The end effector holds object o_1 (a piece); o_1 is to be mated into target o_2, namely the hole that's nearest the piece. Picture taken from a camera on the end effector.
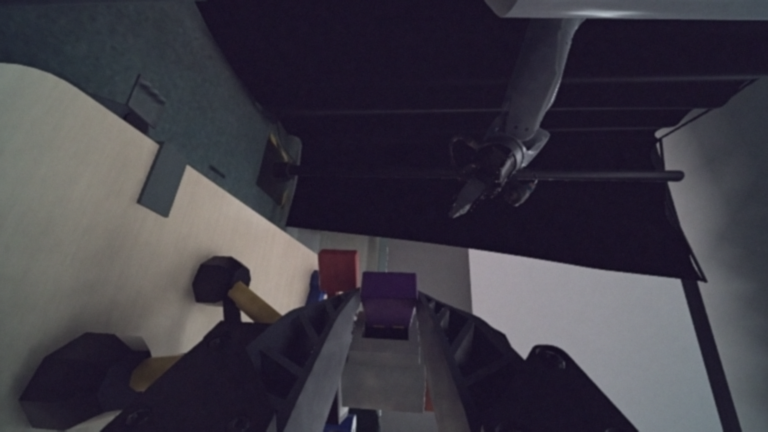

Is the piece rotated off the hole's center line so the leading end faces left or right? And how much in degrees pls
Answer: right, 0.4°
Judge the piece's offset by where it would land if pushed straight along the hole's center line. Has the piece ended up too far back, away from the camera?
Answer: Yes
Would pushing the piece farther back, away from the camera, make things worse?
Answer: Yes
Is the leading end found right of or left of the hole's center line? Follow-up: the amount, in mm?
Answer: right, 2 mm
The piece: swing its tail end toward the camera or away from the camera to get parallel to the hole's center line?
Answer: away
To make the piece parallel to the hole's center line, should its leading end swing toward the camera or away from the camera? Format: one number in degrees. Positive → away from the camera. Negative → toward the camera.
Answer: -37.4
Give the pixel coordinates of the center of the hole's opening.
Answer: [385, 330]
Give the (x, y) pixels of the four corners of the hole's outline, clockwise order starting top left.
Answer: [364, 321], [408, 323], [408, 340], [361, 337]
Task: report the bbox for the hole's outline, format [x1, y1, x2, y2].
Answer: [361, 321, 408, 340]
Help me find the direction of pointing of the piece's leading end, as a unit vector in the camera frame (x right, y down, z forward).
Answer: [0.02, 0.59, 0.80]
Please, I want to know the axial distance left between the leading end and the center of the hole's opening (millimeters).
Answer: 5 mm
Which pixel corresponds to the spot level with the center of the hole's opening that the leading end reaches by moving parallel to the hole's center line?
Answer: [388, 323]
